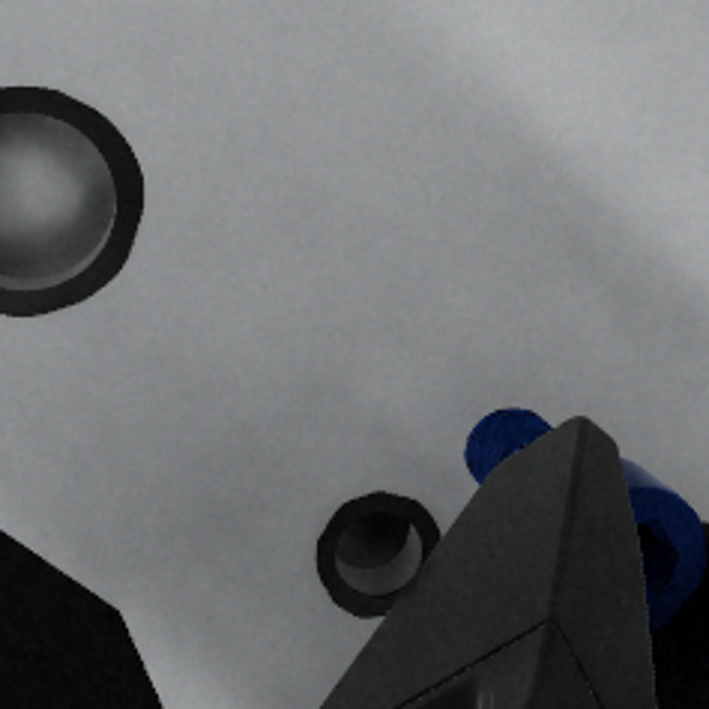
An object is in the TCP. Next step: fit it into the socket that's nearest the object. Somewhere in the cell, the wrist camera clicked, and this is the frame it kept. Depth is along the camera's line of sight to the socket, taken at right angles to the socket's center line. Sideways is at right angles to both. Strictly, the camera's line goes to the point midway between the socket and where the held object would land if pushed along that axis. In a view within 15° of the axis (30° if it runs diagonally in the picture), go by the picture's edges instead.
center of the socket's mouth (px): (379, 554)
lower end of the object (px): (507, 448)
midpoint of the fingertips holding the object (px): (596, 497)
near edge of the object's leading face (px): (488, 411)
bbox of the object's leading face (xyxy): [464, 405, 549, 490]
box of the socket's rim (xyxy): [334, 512, 423, 597]
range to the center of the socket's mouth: 22.0 cm
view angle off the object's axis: 29.3 degrees
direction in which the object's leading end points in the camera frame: [-0.37, -0.24, 0.90]
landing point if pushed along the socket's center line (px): (474, 404)
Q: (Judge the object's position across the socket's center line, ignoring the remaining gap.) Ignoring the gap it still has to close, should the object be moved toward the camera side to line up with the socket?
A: No
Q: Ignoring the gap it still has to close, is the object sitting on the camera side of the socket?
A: Yes
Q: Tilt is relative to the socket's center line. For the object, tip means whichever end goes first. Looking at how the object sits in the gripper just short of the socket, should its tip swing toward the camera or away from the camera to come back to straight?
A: Its tip should swing 10.7° away from the camera.
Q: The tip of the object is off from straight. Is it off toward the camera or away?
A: toward
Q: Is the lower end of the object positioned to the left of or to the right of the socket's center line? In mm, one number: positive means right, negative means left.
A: 15.6
